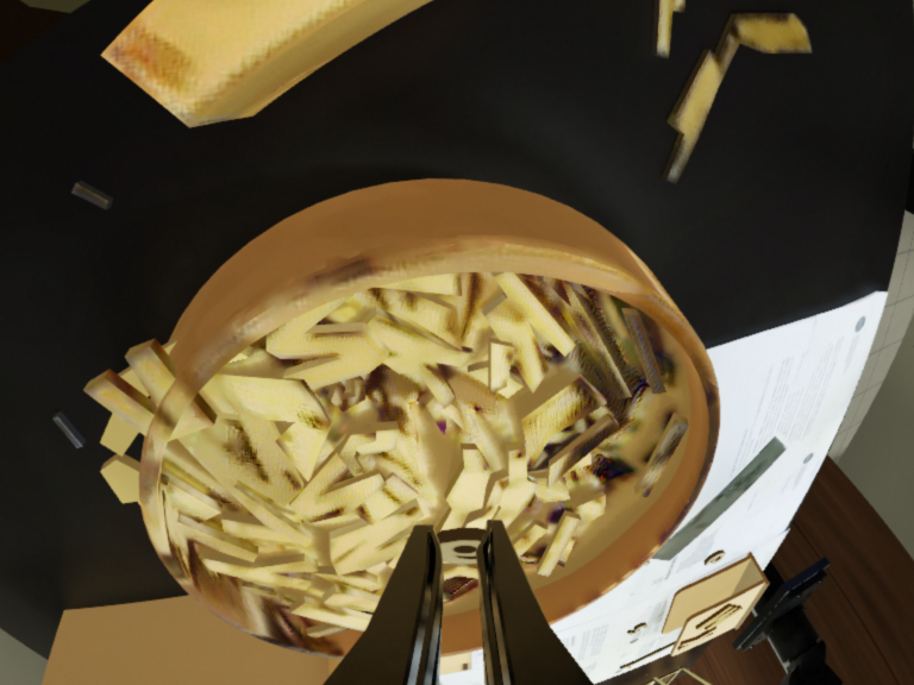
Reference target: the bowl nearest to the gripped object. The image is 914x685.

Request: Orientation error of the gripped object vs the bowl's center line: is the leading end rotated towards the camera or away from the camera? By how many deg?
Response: 12.8 degrees towards

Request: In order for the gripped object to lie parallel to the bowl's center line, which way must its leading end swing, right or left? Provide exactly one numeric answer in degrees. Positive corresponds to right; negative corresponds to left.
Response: -13.7

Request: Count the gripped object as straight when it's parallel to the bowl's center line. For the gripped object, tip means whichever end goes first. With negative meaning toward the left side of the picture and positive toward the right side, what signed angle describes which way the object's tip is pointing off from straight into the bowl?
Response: +13.7°

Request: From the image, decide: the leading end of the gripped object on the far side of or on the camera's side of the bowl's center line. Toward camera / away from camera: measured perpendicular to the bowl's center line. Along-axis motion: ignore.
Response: Camera's side

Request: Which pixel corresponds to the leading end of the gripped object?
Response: (463, 541)

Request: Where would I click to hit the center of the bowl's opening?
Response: (455, 550)

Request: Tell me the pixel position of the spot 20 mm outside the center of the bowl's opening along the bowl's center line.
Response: (472, 619)

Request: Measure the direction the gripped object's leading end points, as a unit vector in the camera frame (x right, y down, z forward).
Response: [0.02, -0.78, 0.63]

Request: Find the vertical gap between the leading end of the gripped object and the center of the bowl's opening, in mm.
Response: 5.7

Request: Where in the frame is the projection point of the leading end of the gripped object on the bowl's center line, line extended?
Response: (459, 568)

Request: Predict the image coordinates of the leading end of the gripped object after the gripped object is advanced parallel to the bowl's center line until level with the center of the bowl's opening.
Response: (458, 521)
